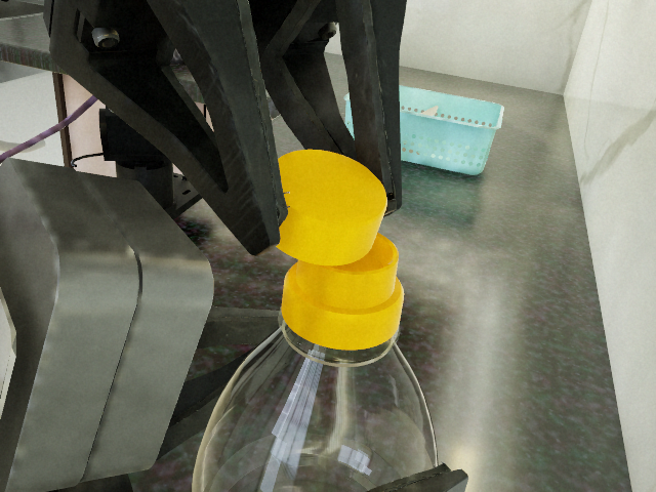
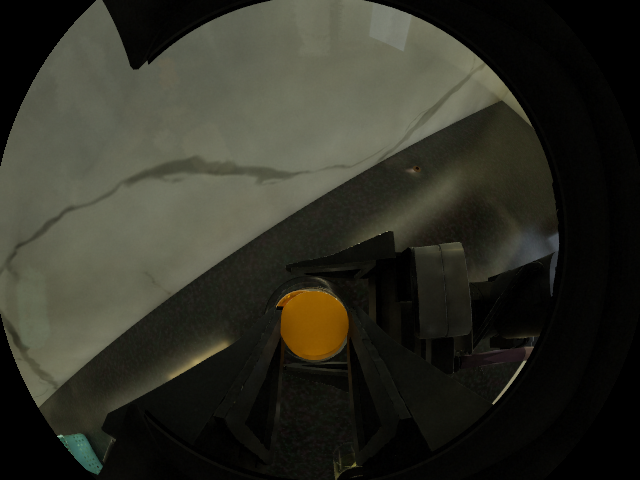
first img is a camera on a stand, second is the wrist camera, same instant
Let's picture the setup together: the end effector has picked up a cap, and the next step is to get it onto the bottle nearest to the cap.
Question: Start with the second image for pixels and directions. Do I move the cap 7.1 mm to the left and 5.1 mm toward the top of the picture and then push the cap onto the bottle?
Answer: No. Tilt the cap's rear end 14° toward the bottom of the picture, pivoting on its leading end. Then make that move, and slide it straight on.
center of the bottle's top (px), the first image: (349, 246)
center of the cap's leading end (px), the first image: (317, 224)
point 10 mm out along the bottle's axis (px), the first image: (355, 210)
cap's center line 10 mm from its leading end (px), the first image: (326, 192)
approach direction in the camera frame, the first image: [-0.11, 0.86, 0.49]
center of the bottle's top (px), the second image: (300, 318)
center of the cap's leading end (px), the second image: (314, 329)
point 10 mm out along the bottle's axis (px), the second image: (297, 317)
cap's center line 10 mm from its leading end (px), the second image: (314, 323)
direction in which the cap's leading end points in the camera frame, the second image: [-0.01, 0.58, 0.81]
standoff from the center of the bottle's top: 5.4 mm
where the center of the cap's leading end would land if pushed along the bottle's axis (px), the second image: (314, 328)
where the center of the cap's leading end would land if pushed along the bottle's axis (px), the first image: (315, 243)
